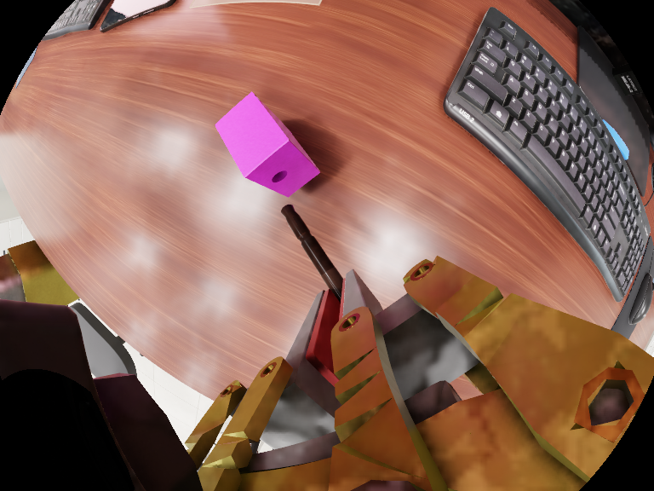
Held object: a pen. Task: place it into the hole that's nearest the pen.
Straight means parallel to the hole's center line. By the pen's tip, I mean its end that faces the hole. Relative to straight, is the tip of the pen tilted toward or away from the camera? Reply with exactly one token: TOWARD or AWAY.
AWAY

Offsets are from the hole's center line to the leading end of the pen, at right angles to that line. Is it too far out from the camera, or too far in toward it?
Too far out from the camera, 5.5 mm.

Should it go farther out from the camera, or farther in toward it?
Farther in toward the camera, 5.5 mm.

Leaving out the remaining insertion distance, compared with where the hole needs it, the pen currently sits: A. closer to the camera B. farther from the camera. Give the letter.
B

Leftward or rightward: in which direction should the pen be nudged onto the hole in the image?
Rightward
